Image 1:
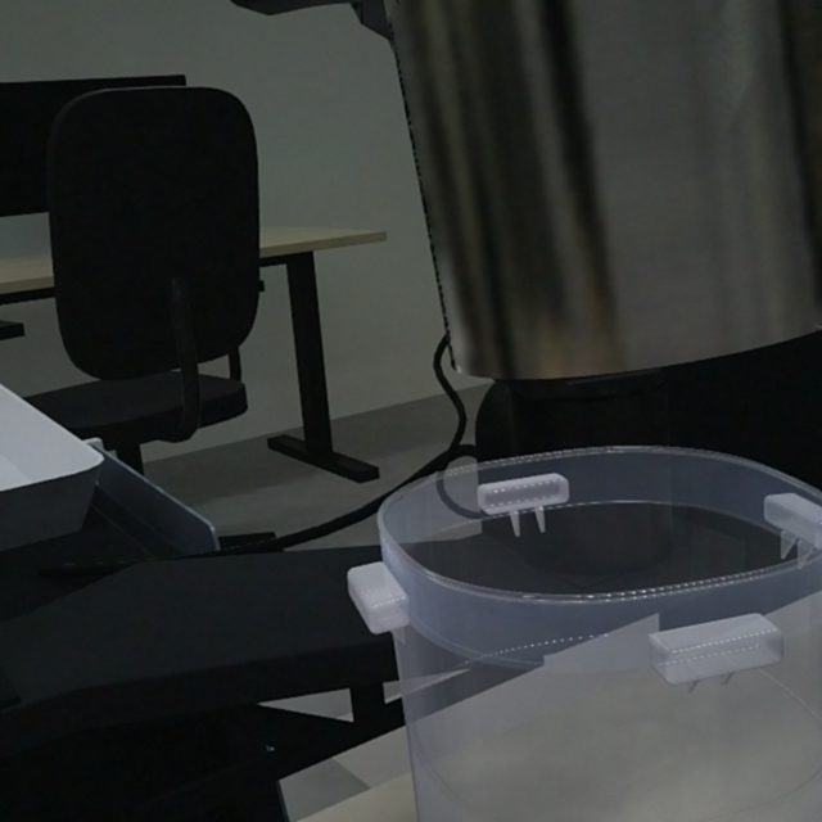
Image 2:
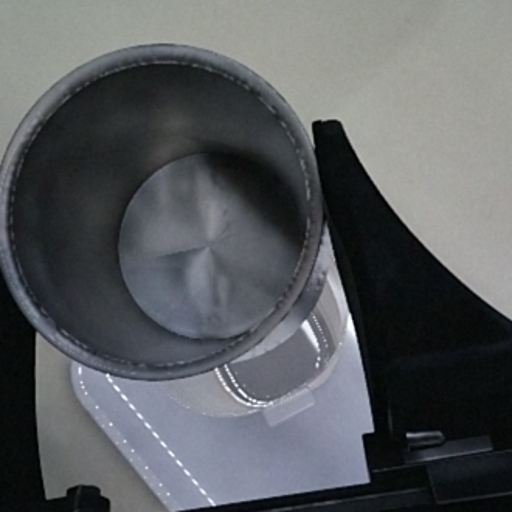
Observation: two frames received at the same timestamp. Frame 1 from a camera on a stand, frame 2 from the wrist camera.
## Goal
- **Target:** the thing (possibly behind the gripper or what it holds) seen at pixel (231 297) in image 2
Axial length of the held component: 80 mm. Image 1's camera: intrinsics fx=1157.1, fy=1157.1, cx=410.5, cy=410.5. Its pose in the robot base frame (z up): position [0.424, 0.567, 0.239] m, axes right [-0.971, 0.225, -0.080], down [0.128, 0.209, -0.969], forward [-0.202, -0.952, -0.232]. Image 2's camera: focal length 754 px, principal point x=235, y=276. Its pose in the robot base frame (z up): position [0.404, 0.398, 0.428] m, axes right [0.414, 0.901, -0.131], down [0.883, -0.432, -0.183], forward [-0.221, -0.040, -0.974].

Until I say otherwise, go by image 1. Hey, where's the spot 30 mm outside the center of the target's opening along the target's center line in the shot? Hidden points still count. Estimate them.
x=594, y=341
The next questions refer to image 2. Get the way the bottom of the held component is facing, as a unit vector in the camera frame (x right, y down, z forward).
[0.14, 0.07, 0.99]
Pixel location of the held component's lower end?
x=217, y=250
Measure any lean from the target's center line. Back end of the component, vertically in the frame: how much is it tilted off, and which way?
6°, down
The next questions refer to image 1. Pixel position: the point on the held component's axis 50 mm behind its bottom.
x=606, y=25
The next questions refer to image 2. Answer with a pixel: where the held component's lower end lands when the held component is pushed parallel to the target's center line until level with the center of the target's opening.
x=231, y=270
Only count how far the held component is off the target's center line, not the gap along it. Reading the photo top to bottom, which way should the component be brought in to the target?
Toward the bottom
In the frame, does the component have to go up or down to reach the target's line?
It has to go down in the frame.
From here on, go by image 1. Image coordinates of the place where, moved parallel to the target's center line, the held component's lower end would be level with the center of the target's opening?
x=657, y=506
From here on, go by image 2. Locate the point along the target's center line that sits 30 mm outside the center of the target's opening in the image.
x=218, y=282
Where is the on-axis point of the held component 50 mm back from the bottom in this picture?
x=183, y=228
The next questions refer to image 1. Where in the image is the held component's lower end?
x=652, y=327
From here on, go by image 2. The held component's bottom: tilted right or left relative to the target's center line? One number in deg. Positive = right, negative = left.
1
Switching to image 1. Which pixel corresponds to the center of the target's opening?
x=601, y=507
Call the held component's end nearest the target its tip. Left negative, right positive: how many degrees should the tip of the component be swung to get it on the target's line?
-6°
